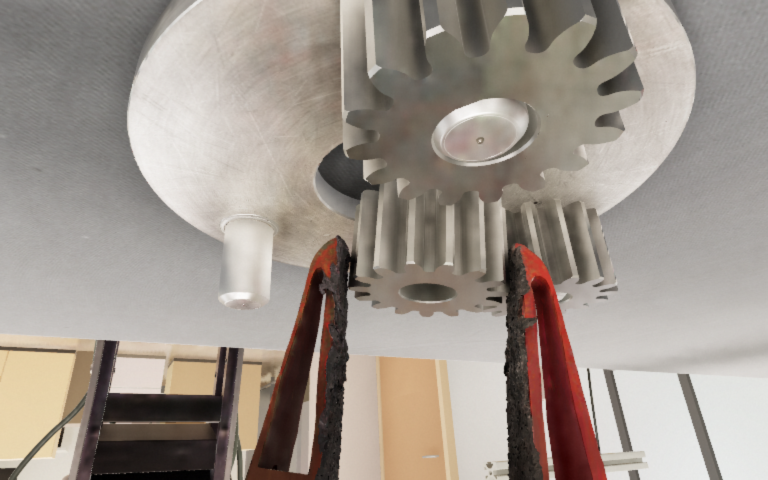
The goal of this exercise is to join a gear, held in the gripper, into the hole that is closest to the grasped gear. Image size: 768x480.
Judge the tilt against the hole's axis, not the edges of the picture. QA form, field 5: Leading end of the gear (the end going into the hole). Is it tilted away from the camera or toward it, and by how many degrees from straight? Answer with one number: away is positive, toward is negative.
1.5°

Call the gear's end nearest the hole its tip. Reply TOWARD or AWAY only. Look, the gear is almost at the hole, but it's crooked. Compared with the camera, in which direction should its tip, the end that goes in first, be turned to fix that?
TOWARD

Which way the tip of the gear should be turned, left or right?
It should be turned to the left.

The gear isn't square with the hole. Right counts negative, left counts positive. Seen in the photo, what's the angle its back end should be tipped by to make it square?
-6.3°

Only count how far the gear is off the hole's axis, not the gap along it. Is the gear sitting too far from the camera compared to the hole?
Yes

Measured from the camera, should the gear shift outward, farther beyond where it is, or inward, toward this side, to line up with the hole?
Inward

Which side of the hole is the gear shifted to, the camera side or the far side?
The far side, 9.6 mm.

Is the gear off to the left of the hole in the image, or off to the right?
It's off to the right.

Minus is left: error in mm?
5.3 mm
